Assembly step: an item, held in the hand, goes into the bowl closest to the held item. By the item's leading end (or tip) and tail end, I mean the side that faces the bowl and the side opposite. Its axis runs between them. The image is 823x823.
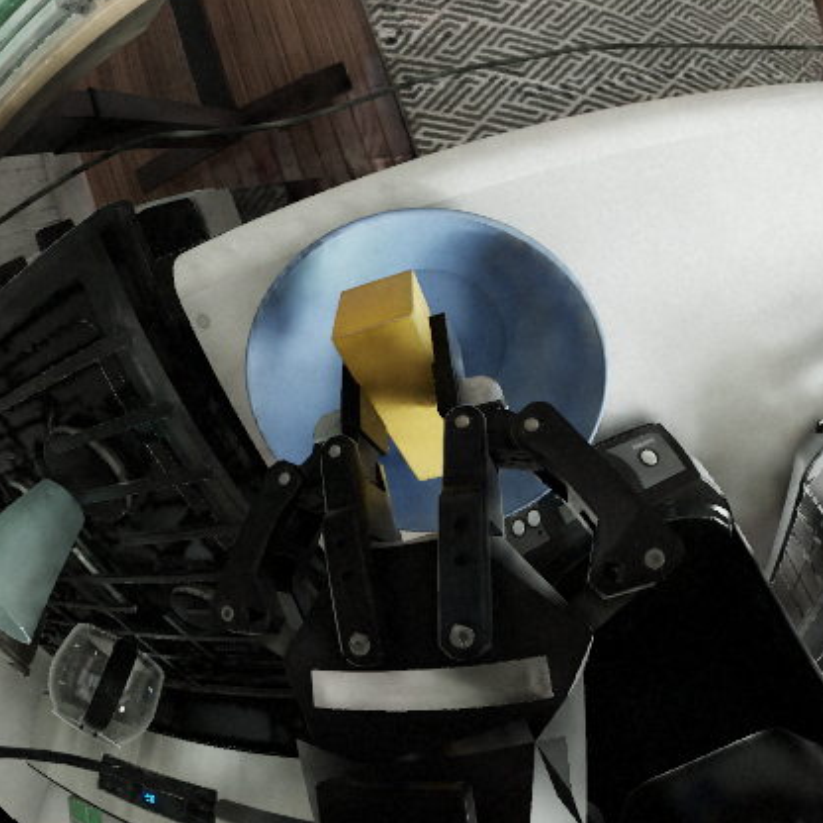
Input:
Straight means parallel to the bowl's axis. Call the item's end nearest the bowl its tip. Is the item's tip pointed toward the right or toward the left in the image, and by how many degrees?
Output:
Toward the left, 4°

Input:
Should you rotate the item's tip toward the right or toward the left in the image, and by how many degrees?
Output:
Toward the right, 4°

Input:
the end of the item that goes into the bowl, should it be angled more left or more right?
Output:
right

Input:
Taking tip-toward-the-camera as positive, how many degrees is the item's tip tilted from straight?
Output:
16 degrees

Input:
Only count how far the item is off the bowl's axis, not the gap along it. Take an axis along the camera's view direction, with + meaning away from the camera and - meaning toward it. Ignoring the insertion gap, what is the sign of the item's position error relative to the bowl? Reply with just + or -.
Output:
-

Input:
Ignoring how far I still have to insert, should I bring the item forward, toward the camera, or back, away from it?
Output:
I should bring it back.

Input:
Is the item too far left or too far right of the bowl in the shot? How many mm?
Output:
Left, 6 mm

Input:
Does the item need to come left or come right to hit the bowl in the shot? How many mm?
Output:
Right, 6 mm
